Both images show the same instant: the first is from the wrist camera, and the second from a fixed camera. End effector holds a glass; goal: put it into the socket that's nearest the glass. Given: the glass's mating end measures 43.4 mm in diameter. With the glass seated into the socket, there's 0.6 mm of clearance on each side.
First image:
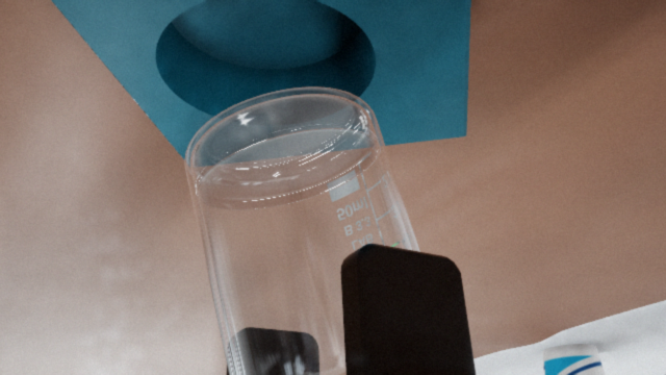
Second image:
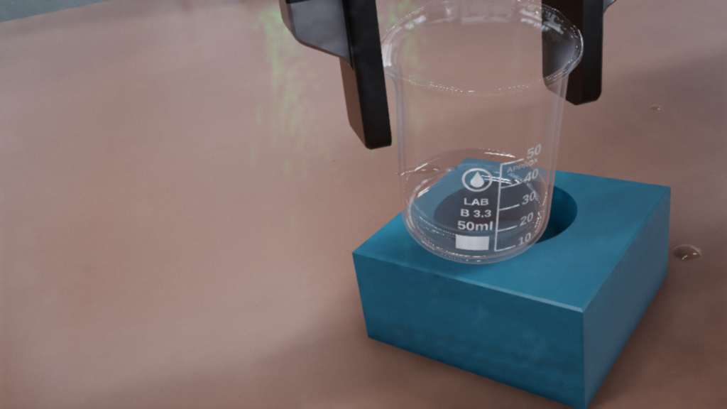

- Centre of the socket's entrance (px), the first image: (267, 69)
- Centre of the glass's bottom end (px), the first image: (277, 129)
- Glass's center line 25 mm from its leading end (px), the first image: (306, 233)
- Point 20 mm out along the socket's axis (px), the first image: (266, 154)
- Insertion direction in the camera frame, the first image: [-0.03, -0.90, 0.43]
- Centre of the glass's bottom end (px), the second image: (473, 218)
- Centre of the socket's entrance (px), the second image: (503, 211)
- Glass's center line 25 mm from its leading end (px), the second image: (476, 152)
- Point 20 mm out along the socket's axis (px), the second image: (499, 153)
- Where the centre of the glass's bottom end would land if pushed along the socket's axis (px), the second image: (475, 233)
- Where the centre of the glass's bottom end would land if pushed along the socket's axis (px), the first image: (278, 109)
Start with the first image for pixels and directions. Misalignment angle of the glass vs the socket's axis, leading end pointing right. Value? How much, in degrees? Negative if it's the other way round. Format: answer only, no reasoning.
-14
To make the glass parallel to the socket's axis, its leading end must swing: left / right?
Right
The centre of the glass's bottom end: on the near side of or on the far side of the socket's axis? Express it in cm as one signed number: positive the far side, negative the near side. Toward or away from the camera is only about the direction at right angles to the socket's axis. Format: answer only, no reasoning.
1.53
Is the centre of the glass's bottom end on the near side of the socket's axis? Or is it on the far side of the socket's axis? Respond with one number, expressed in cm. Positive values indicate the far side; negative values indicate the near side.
1.53
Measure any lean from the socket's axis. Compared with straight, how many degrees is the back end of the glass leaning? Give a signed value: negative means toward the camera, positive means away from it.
+5°
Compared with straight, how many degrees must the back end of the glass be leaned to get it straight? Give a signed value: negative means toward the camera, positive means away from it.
-5°
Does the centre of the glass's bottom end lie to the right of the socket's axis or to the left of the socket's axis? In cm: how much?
0.24 cm right
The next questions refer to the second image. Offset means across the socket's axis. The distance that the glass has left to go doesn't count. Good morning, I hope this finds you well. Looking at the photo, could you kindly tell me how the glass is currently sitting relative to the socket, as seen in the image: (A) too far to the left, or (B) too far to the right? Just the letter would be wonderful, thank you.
A
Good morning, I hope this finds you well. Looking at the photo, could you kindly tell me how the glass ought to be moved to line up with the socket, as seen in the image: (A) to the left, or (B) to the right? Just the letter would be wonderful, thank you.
B
